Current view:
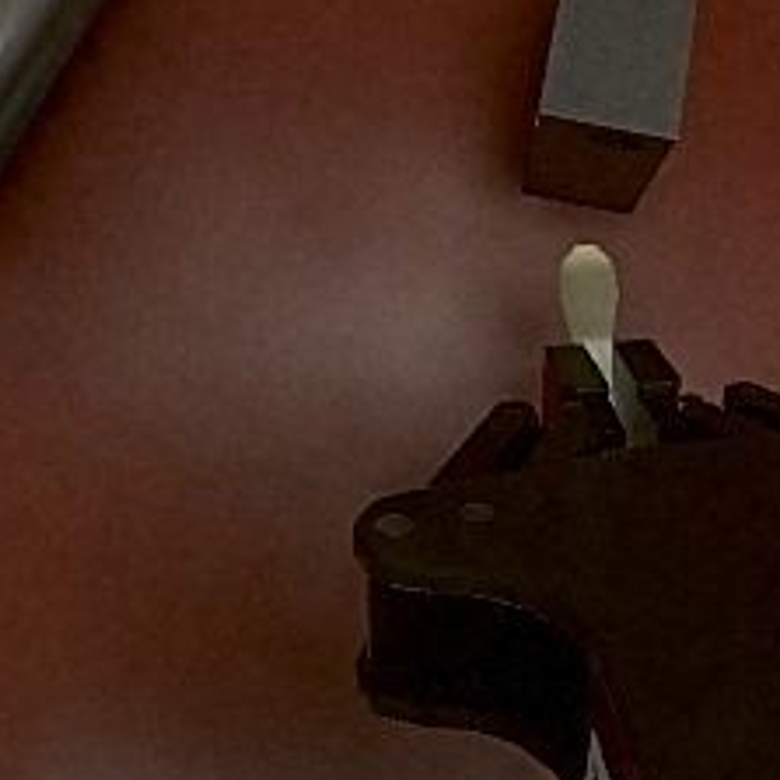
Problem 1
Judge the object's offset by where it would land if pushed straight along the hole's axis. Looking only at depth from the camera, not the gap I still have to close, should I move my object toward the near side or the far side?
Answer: Toward the near side.
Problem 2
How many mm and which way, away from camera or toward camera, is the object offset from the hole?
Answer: 3.9 mm away from the camera.
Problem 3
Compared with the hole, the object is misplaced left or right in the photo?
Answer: Left
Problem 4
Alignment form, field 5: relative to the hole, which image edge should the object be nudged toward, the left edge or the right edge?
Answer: Right edge
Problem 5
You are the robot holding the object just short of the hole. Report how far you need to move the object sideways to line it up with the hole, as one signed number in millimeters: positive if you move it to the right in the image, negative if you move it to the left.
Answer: +1.7 mm
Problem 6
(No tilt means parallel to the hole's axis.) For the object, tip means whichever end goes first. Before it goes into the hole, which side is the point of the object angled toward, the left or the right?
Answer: It's angled toward the left.
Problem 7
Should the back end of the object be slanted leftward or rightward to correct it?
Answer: It should be slanted leftward.
